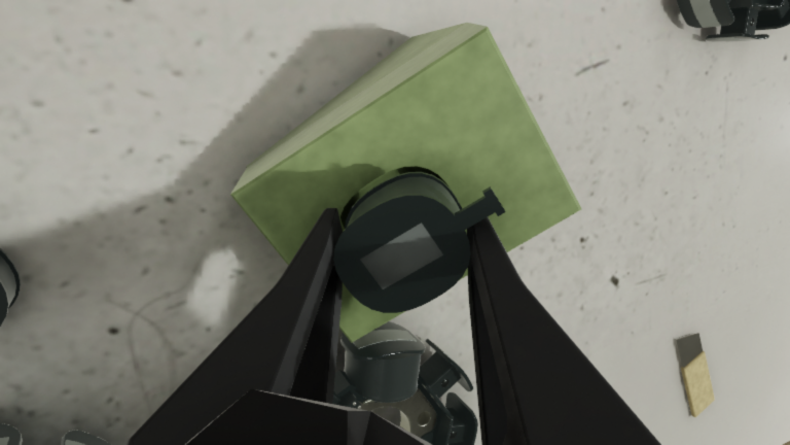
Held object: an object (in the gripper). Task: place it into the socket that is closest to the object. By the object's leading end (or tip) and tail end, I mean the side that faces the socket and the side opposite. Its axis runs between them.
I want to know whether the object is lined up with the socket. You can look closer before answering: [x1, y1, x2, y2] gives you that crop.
[260, 100, 540, 380]
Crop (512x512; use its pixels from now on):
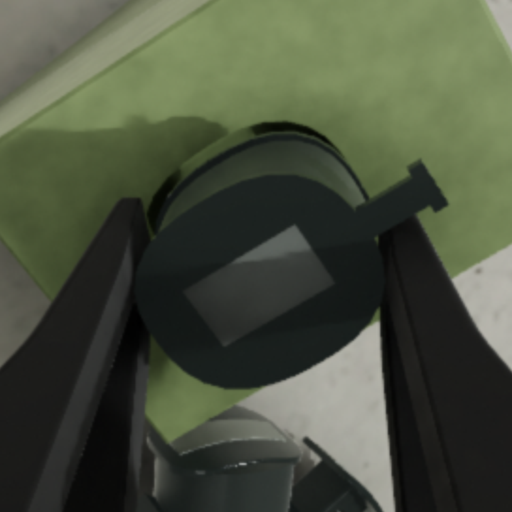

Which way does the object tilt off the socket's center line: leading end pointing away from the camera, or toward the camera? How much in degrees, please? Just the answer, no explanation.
3° away

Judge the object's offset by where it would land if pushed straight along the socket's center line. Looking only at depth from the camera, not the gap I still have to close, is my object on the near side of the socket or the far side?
It's on the near side.

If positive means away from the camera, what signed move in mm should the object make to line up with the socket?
+4 mm

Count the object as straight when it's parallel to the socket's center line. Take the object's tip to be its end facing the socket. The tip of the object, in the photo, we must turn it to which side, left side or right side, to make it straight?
left
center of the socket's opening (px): (256, 224)
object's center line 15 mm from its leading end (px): (260, 270)
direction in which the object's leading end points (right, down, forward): [0.06, -0.36, 0.93]
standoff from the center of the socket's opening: 13 mm
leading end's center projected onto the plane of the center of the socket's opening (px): (257, 200)
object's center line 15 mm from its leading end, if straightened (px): (274, 273)
